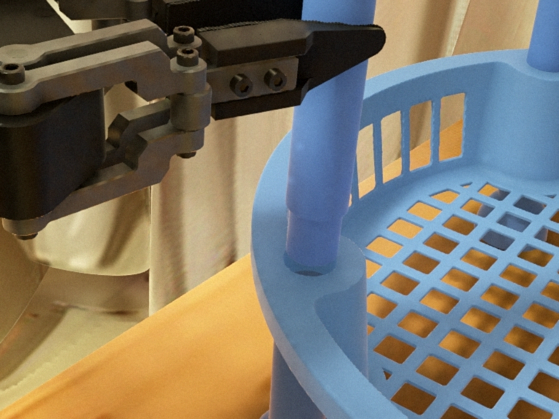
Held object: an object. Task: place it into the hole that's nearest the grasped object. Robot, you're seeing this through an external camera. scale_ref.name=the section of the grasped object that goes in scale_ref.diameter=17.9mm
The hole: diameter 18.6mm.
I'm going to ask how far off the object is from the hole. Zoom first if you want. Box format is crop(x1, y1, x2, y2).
crop(180, 100, 410, 330)
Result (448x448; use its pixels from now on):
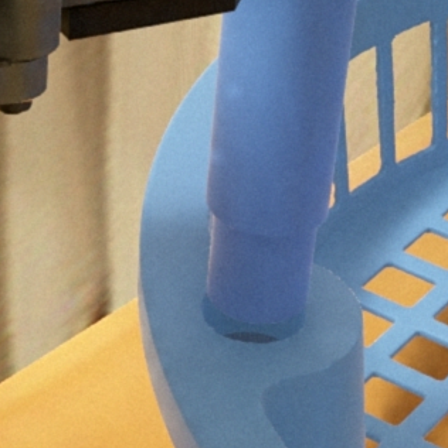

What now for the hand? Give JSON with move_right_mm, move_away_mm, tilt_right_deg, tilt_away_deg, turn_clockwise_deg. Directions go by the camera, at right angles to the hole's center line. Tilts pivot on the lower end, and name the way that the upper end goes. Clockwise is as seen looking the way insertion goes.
{"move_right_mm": -0.3, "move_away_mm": 0.2, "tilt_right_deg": -1, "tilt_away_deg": 0, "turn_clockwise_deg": 0}

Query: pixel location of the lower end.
[256, 297]

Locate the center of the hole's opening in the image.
[254, 310]

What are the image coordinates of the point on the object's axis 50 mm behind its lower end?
[284, 48]

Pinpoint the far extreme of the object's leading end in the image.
[259, 268]

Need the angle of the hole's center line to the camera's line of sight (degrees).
53.4 degrees

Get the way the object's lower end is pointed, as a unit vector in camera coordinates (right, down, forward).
[-0.07, 0.83, 0.55]

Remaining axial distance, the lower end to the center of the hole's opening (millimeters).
3.1 mm

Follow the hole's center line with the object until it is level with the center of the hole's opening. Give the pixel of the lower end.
[255, 311]

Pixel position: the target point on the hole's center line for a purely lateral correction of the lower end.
[255, 296]
